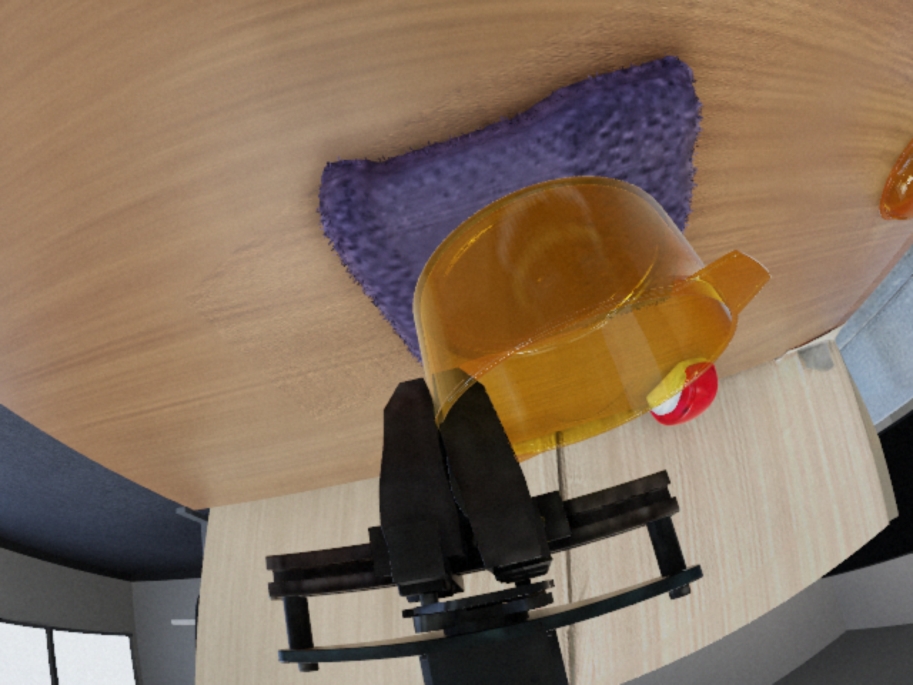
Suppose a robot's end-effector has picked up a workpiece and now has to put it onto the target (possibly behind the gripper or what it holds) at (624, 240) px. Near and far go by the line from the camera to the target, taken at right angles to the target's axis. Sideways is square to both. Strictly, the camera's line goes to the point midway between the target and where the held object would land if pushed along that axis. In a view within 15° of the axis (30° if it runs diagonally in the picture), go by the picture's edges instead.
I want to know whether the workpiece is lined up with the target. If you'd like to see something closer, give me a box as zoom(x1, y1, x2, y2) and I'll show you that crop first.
zoom(290, 30, 840, 580)
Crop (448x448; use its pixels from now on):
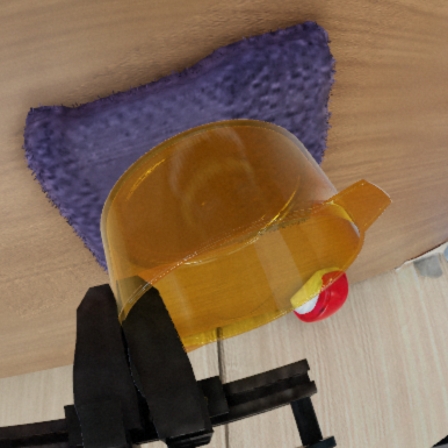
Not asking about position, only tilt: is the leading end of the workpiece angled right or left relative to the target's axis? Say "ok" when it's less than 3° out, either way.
ok
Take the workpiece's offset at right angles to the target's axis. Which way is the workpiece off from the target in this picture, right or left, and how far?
Left, 27.0 mm
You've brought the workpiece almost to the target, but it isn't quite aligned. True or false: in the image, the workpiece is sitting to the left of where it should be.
True
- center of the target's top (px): (272, 172)
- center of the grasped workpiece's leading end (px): (208, 203)
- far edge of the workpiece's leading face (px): (238, 243)
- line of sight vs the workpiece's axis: 56°
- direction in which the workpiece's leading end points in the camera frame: [-0.24, -0.83, 0.51]
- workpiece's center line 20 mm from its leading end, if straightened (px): (228, 248)
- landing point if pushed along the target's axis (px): (205, 197)
